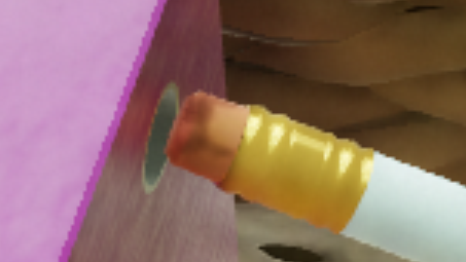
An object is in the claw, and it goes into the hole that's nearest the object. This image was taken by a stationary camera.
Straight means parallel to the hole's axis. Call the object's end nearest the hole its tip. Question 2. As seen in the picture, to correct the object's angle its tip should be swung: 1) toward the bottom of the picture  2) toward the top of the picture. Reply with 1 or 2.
1
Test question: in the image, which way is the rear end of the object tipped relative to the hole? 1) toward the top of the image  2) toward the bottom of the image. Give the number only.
2
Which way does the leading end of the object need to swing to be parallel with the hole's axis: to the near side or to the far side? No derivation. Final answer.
Far side
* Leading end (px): (176, 124)
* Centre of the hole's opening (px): (160, 137)
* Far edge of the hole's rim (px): (171, 139)
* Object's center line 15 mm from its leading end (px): (341, 187)
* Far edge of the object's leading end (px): (173, 121)
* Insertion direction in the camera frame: [-0.90, -0.24, 0.36]
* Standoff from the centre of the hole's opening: 0.002 m
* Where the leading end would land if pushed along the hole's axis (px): (157, 120)
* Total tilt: 21.6 degrees
